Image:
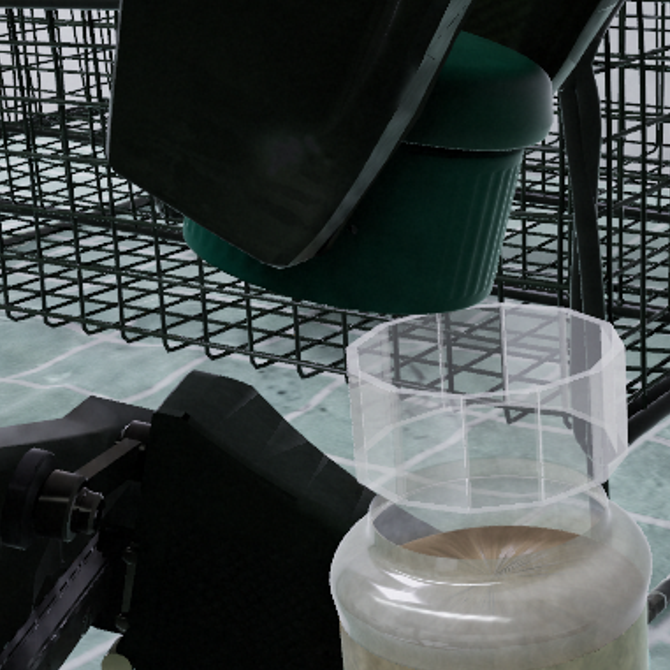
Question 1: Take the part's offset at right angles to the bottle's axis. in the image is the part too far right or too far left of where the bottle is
too far left
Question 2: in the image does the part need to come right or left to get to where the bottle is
right
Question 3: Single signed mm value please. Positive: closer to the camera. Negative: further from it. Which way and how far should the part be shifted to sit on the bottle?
-4
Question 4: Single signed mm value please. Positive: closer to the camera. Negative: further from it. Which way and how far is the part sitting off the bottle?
4
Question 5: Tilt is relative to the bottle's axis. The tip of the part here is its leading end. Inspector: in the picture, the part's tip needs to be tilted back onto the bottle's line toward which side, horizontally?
Right
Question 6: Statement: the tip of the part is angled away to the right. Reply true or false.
false
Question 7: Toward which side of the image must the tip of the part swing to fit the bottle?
Right
